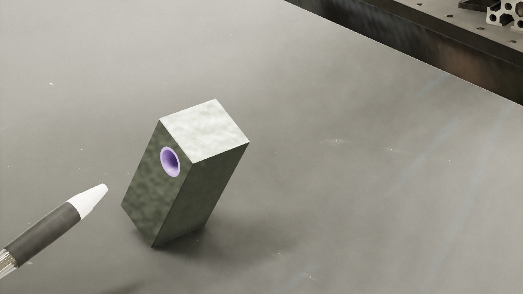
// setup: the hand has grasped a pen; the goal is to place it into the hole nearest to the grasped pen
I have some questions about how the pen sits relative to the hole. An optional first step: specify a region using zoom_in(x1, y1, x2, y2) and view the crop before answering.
zoom_in(0, 90, 180, 270)
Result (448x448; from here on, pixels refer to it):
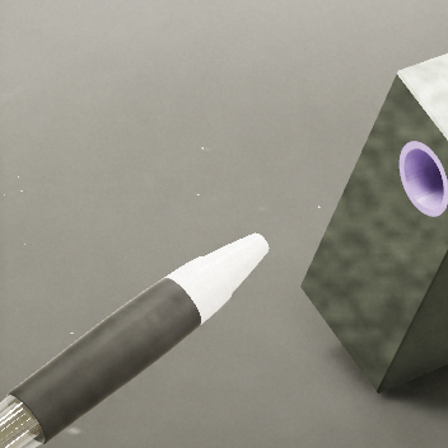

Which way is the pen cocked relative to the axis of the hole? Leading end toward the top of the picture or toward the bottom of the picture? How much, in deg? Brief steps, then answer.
Leading end at [262, 241]
50 mm back along its center line: [40, 408]
If it were straight, that would be at [19, 333]
The difference has a component of 77.4 px toward the bottom of the picture
At about 5.93 px/mm, that's 77.4 / 5.93 = 13.1 mm
Its back end leans asin(13.1 / 50) = 15° that way, so its leading end points toward the top of the picture
=> 15 deg up

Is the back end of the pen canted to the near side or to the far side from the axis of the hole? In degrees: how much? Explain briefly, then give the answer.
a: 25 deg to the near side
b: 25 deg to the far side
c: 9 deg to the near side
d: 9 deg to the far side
If it were straight, the pen would be seen about 60° from end-on
It's seen about 69° from end-on
Its back end leans 69 - 60 = 9° to the far side, so its leading end points to the near side
=> d

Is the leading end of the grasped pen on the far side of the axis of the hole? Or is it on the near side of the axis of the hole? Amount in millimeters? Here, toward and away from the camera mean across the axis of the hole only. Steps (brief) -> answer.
Leading end at [262, 241], hole at [423, 178]
Gap along the axis ≈ 33.3 mm
Pushed straight in, it lands at [410, 185]
Its miss has a component of 15.1 px to the far side
Scale that way ≈ 3.03 px/mm
Offset = 15.1 / 3.03 = 5.0 mm
=> 5.0 mm to the far side
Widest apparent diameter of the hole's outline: 64 px
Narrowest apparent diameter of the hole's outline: 35 px
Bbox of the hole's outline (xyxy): [404, 148, 443, 209]
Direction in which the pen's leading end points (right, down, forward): [0.70, -0.55, 0.46]
